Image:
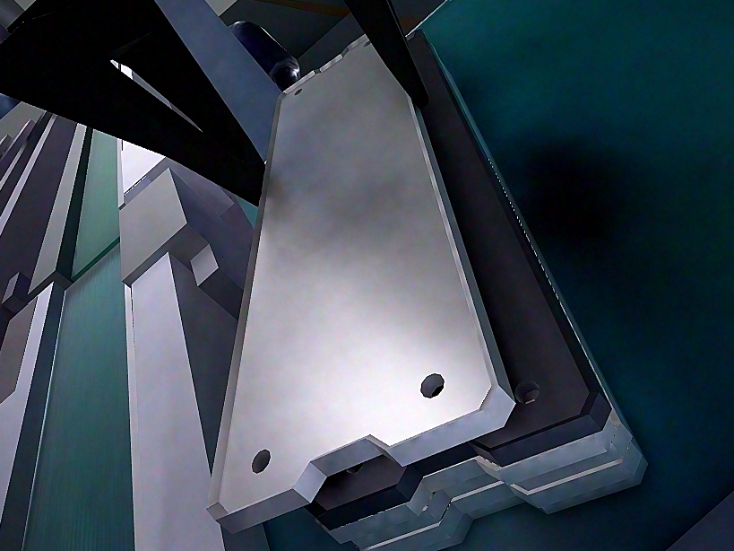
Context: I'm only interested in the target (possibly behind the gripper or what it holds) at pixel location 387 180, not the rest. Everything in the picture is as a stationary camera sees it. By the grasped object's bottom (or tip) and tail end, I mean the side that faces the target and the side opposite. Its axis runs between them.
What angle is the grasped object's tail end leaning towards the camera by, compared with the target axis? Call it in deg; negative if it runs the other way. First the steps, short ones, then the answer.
Bottom at (341, 180)
10 mm back along its center line: (319, 153)
If it were straight, that would be at (319, 153)
The difference has a component of 0.3 px further from the camera
At about 1.59 px/mm, that's 0.3 / 1.59 = 0.2 mm
Its tail end leans asin(0.2 / 10) = 1° that way, so its bottom points nearer to the camera
Answer: -1
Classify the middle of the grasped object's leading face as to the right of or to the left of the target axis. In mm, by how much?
Left, 9.6 mm
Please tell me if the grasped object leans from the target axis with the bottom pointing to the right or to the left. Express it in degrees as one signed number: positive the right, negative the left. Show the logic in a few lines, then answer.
Bottom at (341, 180)
10 mm back along its center line: (319, 153)
If it were straight, that would be at (319, 153)
The difference has a component of 0.3 px to the left
At about 3.88 px/mm, that's 0.3 / 3.88 = 0.1 mm
Its tail end leans asin(0.1 / 10) = 1° that way, so its bottom points to the right
Answer: 1
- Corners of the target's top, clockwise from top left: (311, 102), (423, 27), (613, 412), (304, 528)
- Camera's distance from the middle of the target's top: 15.3 cm
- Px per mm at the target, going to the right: 3.7
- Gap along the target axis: 8.6 mm
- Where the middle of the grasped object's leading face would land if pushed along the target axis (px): (359, 201)
